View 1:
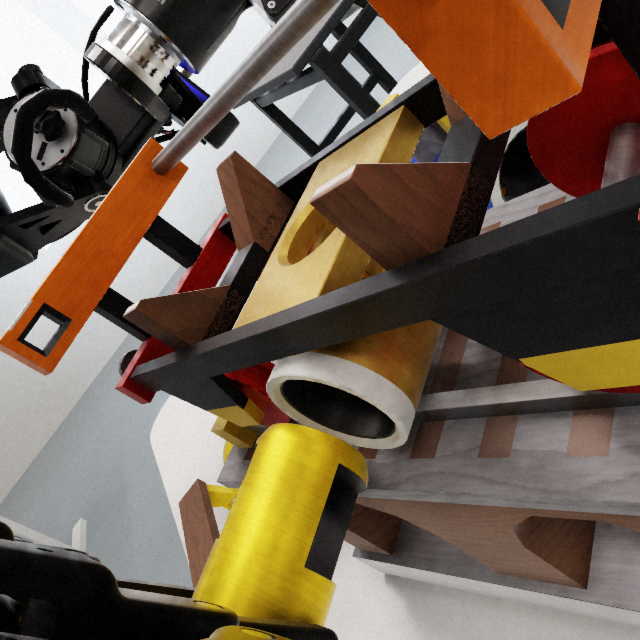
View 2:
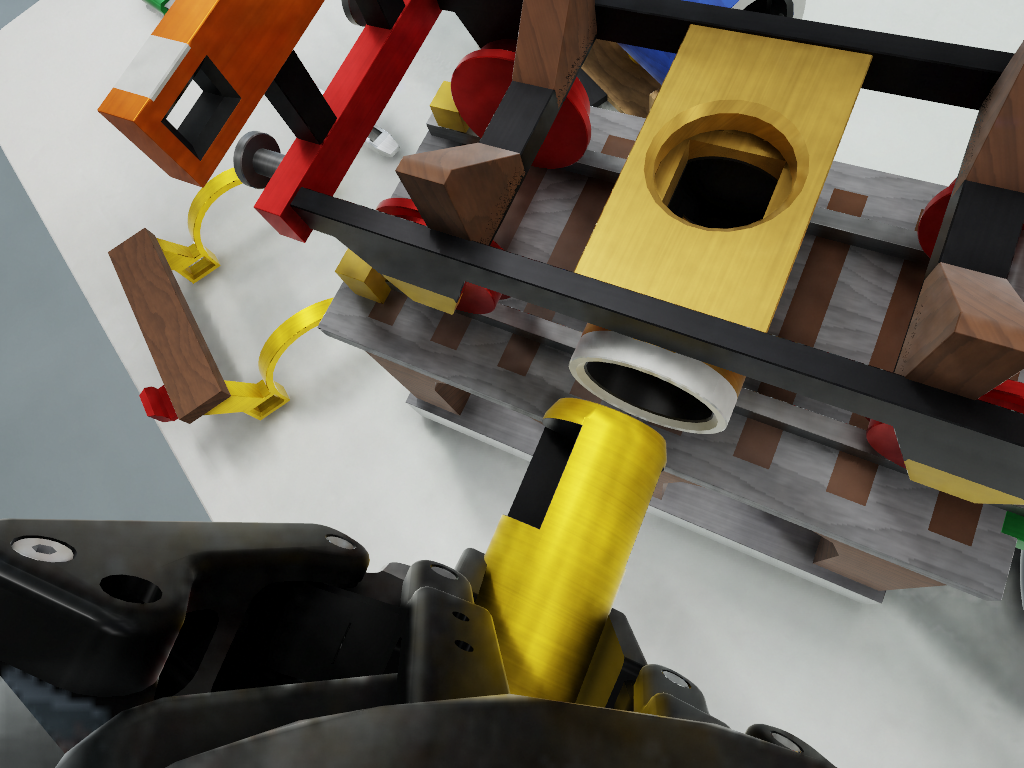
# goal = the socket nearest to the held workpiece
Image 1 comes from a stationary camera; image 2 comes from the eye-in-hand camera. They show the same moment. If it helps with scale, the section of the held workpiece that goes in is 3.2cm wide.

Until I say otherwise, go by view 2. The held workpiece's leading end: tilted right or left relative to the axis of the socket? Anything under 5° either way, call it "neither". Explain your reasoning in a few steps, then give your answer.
Leading end at (611, 422)
50 mm back along its center line: (533, 615)
If it were straight, that would be at (529, 614)
The difference has a component of 4.4 px right
At about 4.34 px/mm, that's 4.4 / 4.34 = 1.0 mm
Its back end leans asin(1.0 / 50) = 1° that way, so its leading end points left
Answer: neither
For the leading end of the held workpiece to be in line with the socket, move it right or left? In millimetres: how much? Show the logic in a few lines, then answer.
Leading end at (611, 422), socket at (644, 396)
Gap along the axis ≈ 8.7 mm
Pushed straight in, it lands at (624, 391)
Its miss has a component of 20.8 px left
Scale that way ≈ 4.06 px/mm
Offset = 20.8 / 4.06 = 5.1 mm
Answer: Right, 5.1 mm
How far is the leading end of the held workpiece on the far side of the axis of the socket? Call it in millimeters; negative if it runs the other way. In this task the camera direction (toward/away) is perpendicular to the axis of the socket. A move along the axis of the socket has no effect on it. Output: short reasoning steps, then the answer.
View 2: leading end at (611, 422), socket at (644, 396)
View 1: leading end at (317, 446), socket at (334, 413)
Let g be the gap along the axis, d the offset away from view 2's camera, and s the offset to the right in view 2
s ≈ -5.1 mm
In view 2 it looks 9.2 mm out along the axis: 0.96 g + 0.27 d = 9.2
In view 1 it looks -1.3 mm across the axis (right is positive): 0.75 d + 0.66 s = -1.3
Solving: g = 8.8 mm, d = 2.8 mm
Answer: 2.8
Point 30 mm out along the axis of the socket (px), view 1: (294, 521)
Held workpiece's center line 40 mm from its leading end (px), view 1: (262, 599)
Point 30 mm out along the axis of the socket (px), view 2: (597, 508)
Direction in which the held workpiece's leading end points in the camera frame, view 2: [0.40, -0.89, 0.21]
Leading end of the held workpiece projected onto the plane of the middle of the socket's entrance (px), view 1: (327, 418)
